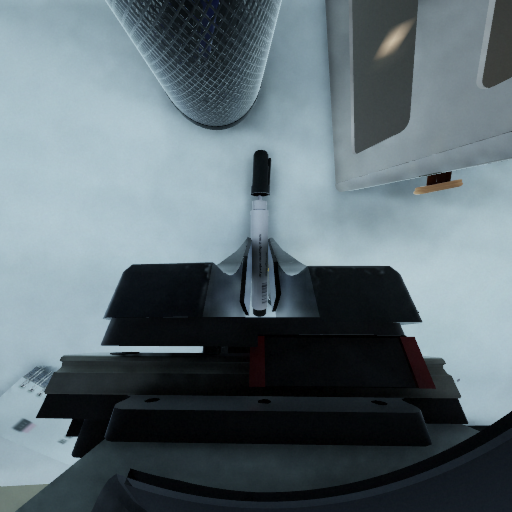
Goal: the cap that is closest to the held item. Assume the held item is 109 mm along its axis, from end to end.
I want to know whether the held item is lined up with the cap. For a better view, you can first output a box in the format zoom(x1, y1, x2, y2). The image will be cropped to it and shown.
zoom(210, 150, 310, 250)
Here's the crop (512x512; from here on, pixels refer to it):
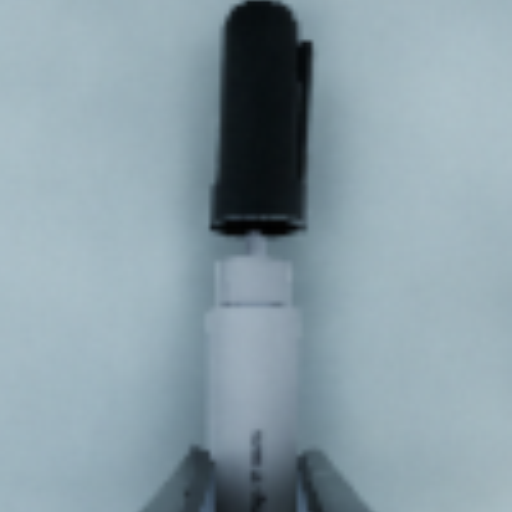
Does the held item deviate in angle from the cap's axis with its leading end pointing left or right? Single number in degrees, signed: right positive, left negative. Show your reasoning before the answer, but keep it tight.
Leading end at [255, 232]
30 mm back along its center line: [255, 412]
If it were straight, that would be at [253, 412]
The difference has a component of 2.2 px right
At about 5.75 px/mm, that's 2.2 / 5.75 = 0.4 mm
Its tail end leans asin(0.4 / 30) = 1° that way, so its leading end points left
Answer: -1
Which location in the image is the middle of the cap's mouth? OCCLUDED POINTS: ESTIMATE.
[258, 228]
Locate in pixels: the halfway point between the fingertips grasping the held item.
[252, 444]
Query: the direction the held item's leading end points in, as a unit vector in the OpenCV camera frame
[0.00, -0.99, -0.14]
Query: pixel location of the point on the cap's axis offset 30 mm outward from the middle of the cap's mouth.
[256, 408]
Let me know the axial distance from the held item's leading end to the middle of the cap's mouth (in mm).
0.7 mm
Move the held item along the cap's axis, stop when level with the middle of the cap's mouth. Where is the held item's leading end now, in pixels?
[255, 228]
